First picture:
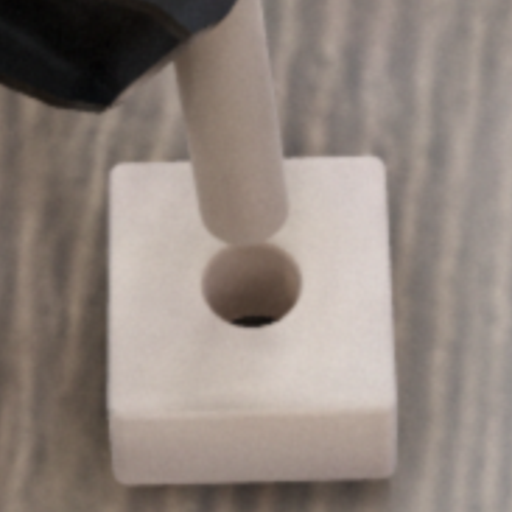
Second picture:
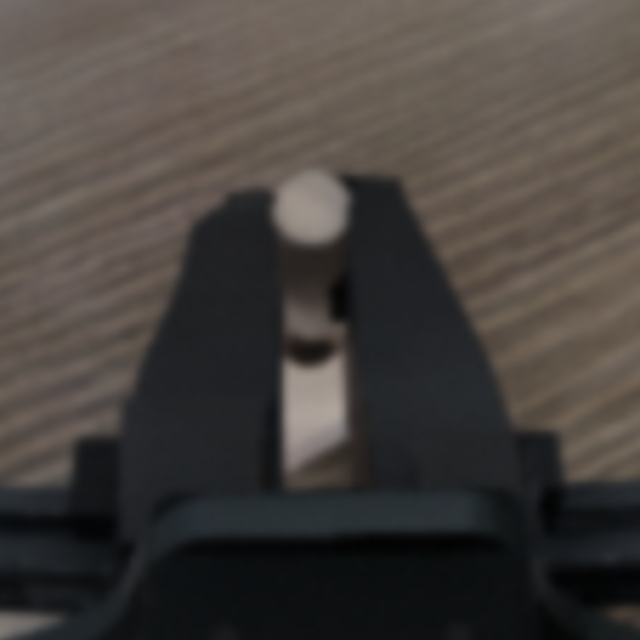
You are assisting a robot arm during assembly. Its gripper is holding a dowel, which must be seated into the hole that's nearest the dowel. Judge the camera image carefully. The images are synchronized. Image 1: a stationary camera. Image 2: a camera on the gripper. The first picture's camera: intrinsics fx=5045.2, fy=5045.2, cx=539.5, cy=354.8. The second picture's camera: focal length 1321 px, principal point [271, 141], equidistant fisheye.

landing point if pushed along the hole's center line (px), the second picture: [313, 338]
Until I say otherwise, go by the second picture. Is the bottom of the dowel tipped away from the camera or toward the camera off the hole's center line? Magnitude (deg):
away, 3 degrees
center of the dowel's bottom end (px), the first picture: [244, 208]
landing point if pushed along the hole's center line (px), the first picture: [247, 284]
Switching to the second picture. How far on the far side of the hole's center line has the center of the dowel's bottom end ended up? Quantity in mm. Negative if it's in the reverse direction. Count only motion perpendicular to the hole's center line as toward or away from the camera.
0
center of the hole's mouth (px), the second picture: [310, 336]
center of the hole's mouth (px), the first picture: [251, 282]
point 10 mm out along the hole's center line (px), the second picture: [309, 318]
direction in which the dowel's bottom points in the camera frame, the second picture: [0.04, 0.36, 0.93]
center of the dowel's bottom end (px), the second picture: [312, 310]
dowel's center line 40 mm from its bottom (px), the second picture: [310, 228]
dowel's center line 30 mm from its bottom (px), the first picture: [221, 33]
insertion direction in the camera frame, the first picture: [-0.03, 0.50, 0.87]
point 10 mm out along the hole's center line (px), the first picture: [249, 230]
